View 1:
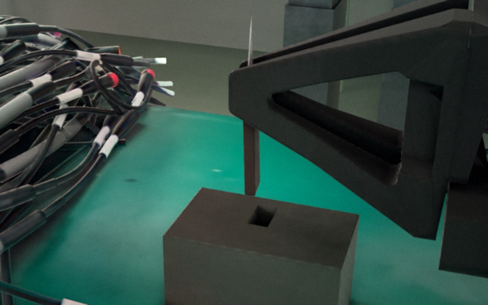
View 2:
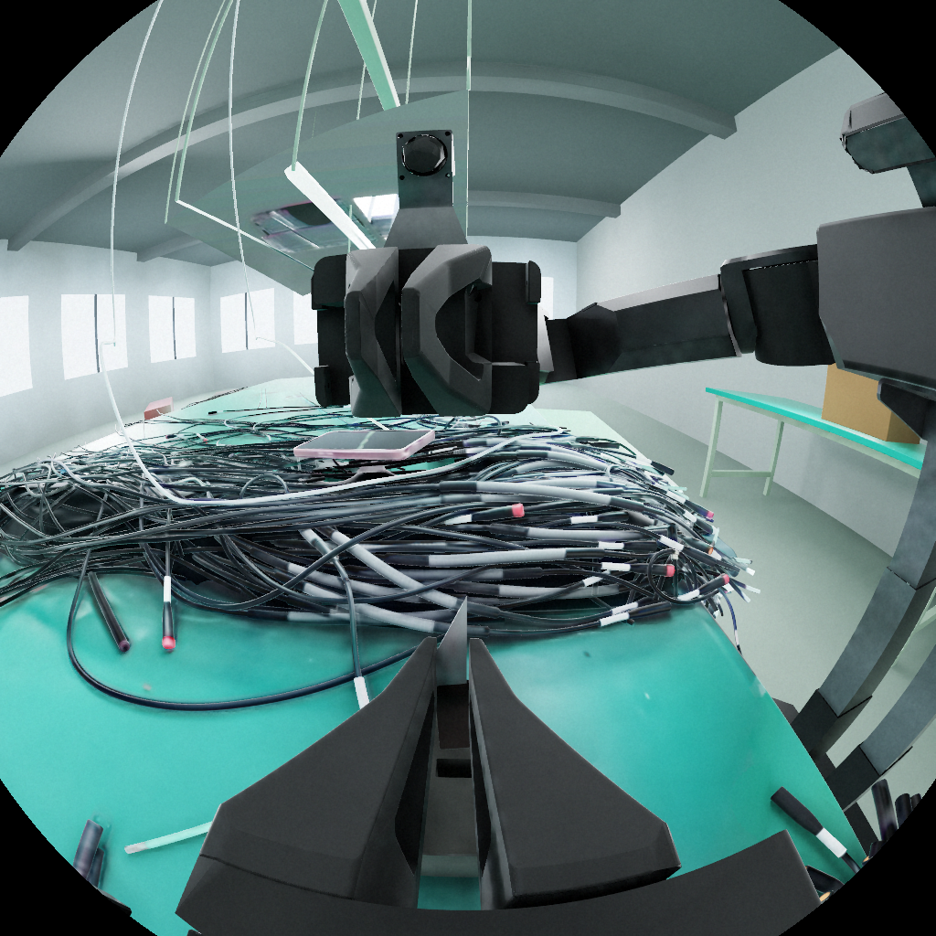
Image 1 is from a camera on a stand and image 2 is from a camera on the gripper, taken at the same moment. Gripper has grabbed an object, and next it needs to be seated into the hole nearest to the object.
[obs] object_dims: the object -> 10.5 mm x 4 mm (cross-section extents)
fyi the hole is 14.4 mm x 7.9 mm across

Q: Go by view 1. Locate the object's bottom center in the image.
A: [252, 190]
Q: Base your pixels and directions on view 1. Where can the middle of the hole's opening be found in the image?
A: [262, 215]
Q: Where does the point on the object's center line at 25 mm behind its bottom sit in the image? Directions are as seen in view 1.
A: [251, 127]
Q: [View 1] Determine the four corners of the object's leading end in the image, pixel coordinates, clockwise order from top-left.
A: [249, 183], [260, 184], [255, 197], [244, 197]
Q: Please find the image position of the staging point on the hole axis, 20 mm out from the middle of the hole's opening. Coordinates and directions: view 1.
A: [264, 167]
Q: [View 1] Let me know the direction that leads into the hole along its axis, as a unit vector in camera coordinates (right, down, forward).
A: [-0.02, 0.90, 0.43]
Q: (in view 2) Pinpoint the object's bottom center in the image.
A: [455, 745]
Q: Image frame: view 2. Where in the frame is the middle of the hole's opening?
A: [456, 768]
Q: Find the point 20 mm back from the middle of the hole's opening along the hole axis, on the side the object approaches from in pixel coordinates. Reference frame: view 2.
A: [456, 740]
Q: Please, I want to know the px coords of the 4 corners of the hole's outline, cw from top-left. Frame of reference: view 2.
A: [436, 758], [477, 759], [478, 777], [435, 777]
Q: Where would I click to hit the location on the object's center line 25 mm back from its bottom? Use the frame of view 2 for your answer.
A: [453, 701]
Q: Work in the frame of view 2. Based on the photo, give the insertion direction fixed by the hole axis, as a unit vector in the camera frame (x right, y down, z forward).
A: [-0.01, 0.95, 0.32]
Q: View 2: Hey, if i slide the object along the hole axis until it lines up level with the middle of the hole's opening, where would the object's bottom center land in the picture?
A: [455, 758]
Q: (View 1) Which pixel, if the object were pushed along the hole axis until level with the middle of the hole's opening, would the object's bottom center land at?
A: [251, 214]
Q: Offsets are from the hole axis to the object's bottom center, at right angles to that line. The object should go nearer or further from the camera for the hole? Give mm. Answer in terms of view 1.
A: Nearer, 0.6 mm.
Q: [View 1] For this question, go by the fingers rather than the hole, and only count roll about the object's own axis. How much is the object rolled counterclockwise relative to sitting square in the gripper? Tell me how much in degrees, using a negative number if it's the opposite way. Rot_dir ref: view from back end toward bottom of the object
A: 6
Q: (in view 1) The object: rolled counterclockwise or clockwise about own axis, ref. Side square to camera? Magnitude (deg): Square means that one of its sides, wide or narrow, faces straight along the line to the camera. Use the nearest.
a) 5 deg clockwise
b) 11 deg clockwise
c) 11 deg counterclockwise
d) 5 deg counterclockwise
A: b
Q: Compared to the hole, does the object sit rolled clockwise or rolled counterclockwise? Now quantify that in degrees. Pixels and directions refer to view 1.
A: Counterclockwise, 6 deg
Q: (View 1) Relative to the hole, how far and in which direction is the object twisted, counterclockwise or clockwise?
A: It's twisted 6° counterclockwise.
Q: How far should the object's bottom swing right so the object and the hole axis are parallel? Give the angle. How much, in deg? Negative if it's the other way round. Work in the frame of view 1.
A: -3
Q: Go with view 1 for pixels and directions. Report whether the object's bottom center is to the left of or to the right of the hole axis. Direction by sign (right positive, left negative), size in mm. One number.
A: -4.1
